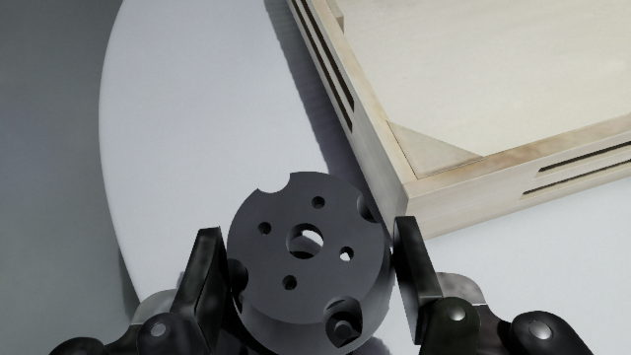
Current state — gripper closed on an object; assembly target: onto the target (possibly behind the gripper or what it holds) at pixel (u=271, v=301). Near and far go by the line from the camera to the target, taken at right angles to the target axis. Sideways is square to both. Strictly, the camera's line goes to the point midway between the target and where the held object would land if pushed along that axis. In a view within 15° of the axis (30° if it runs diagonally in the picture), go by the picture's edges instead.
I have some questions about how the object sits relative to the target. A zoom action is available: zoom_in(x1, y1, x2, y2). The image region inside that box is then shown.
zoom_in(160, 45, 470, 355)
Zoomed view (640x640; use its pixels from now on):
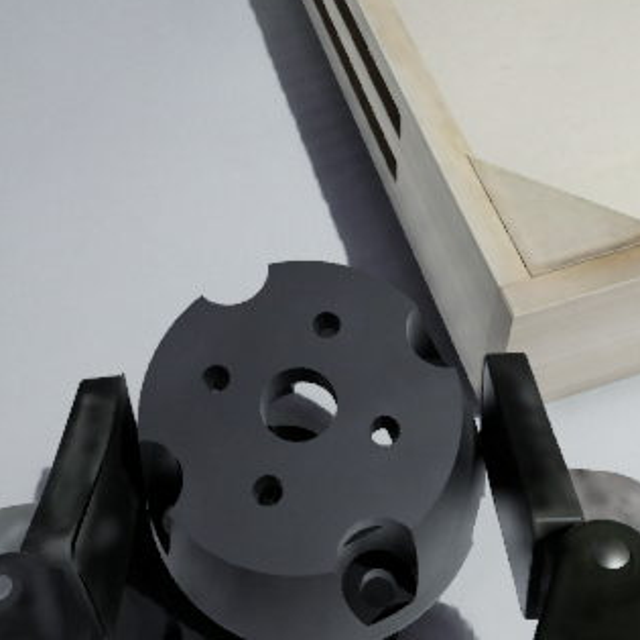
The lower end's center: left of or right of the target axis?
Right
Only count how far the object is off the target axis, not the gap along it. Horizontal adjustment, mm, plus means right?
-20 mm
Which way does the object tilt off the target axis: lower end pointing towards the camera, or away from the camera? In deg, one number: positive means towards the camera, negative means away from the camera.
-6
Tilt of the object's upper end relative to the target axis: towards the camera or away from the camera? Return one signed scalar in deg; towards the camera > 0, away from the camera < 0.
6
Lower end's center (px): [314, 467]
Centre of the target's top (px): [229, 529]
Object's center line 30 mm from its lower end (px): [302, 419]
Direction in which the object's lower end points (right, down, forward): [0.05, 0.46, 0.89]
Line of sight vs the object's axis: 14 degrees
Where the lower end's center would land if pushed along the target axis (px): [322, 503]
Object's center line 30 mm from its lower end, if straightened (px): [298, 399]
